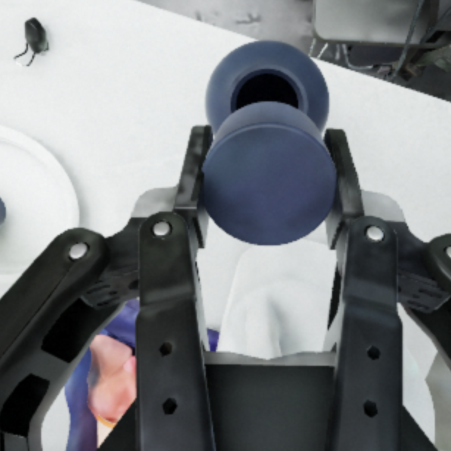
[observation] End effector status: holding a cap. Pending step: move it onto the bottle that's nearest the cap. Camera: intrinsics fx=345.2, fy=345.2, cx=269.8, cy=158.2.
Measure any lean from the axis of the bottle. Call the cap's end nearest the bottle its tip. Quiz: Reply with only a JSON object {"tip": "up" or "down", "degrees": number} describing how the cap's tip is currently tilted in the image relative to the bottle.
{"tip": "up", "degrees": 13}
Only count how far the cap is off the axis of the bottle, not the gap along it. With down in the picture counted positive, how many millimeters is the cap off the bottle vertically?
18.2 mm
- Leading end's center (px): (268, 155)
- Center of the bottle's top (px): (267, 106)
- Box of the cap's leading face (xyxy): [212, 100, 324, 204]
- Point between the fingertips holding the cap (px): (268, 142)
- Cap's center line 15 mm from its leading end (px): (268, 172)
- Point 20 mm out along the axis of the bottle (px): (266, 106)
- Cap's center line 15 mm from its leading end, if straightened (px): (268, 162)
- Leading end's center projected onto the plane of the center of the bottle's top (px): (268, 147)
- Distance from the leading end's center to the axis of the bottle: 18.2 mm
